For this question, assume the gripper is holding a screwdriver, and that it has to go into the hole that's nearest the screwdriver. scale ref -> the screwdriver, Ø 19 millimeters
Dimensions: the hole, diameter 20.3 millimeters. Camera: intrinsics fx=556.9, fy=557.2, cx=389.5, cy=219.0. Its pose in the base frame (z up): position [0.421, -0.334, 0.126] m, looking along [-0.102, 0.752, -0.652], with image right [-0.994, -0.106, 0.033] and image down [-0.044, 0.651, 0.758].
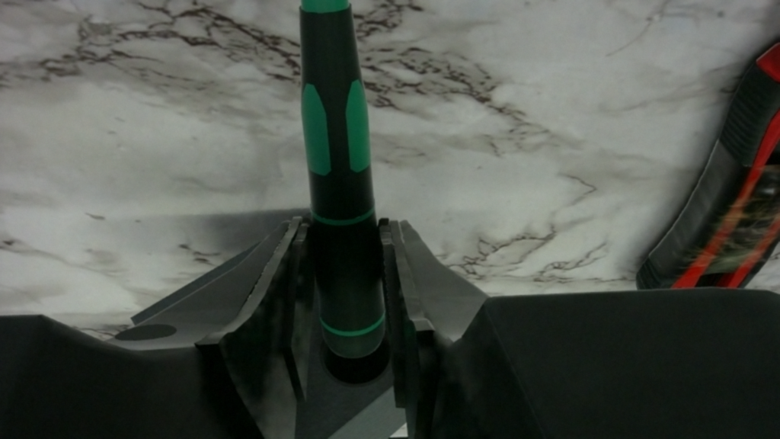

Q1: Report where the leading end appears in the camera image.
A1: (354,339)
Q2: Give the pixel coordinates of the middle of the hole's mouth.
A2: (356,351)
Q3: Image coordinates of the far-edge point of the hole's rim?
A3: (354,322)
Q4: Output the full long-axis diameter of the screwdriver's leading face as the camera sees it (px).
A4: 56 px
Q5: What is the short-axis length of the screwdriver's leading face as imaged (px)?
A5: 41 px
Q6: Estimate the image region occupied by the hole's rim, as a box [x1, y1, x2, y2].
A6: [323, 322, 390, 383]
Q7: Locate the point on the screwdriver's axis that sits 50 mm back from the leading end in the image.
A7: (342,199)
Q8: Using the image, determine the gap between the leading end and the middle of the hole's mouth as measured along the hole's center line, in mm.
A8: 2 mm
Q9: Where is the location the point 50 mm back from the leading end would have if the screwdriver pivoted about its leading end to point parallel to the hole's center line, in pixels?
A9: (345,234)
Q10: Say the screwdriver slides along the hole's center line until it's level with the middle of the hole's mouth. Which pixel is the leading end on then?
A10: (355,342)
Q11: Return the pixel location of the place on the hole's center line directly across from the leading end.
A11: (356,348)
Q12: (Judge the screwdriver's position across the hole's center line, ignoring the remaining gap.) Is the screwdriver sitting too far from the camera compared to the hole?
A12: Yes
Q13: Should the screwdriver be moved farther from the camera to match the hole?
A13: No
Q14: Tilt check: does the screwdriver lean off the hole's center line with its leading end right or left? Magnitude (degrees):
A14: 0 degrees
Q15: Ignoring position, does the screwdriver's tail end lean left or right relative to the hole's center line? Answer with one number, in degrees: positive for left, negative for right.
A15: 0
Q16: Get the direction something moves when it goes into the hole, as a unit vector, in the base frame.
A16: [-0.10, 0.99, 0.00]
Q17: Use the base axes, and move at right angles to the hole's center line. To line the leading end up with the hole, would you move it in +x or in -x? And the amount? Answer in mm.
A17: -x, 1 mm
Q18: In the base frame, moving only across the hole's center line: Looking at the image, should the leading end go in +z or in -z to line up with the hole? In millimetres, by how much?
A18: +z, 3 mm
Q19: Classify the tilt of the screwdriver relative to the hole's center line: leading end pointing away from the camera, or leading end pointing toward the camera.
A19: Toward
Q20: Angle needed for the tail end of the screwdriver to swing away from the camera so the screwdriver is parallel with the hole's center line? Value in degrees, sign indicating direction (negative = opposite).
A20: -14
